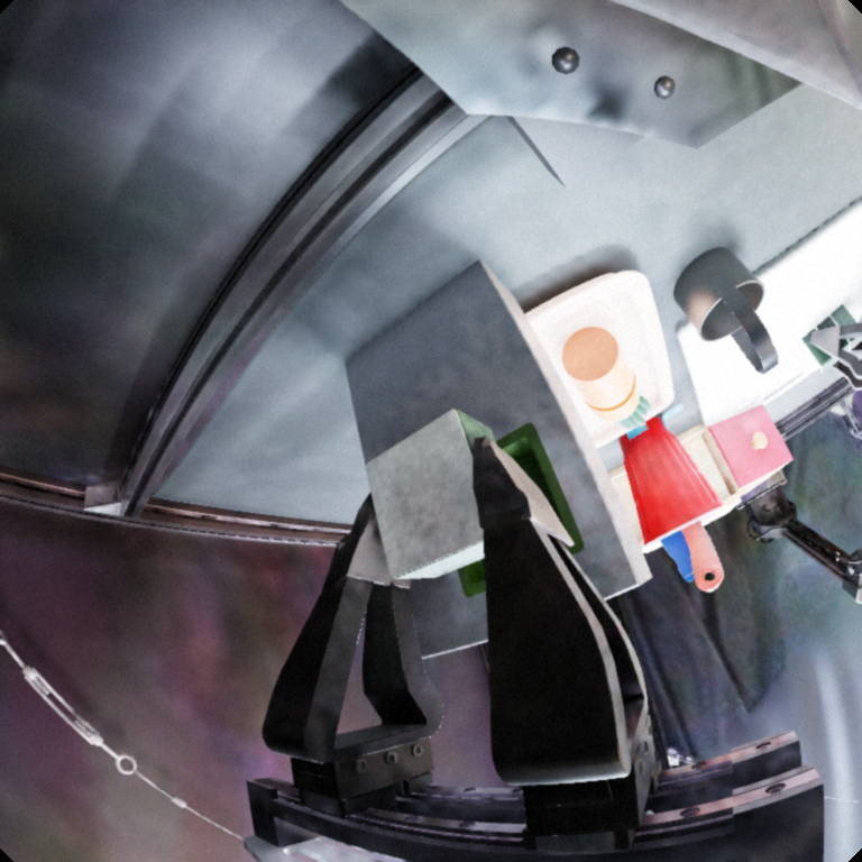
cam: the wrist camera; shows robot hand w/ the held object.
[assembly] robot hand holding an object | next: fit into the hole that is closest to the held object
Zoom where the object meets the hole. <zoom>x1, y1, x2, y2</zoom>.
<zoom>370, 380, 630, 640</zoom>
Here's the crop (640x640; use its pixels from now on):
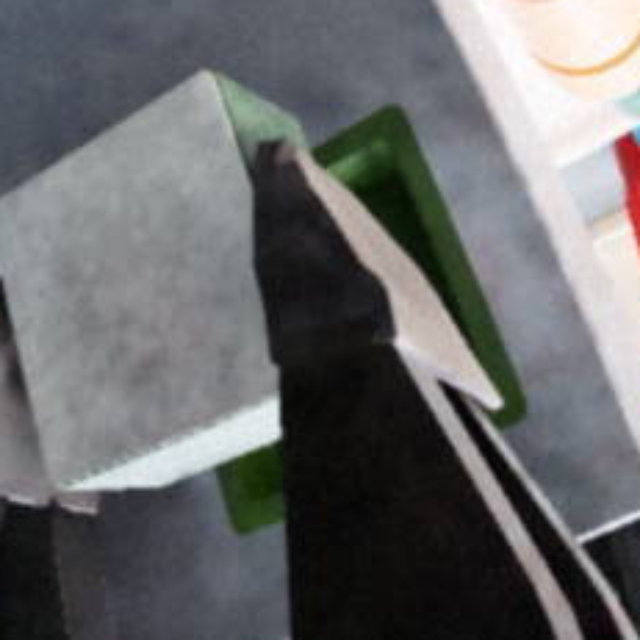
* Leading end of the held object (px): (227, 305)
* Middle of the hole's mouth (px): (319, 323)
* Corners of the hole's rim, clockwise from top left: (172, 256), (386, 134), (495, 400), (248, 504)
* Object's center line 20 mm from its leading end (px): (133, 284)
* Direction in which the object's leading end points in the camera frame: [0.59, 0.26, 0.77]
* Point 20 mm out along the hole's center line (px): (242, 306)
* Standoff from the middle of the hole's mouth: 0.013 m
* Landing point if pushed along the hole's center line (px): (275, 315)
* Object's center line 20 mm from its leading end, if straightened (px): (133, 284)

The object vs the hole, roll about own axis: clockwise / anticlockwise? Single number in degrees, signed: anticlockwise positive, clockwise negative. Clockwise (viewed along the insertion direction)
-1

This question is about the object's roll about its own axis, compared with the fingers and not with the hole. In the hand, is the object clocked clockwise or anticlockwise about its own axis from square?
Anticlockwise

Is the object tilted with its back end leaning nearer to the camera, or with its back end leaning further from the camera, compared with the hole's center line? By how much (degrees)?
0°

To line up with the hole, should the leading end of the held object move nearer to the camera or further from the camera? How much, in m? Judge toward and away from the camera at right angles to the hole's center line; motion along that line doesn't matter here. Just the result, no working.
Nearer, 0.007 m

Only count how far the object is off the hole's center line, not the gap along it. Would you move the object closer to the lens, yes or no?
Yes
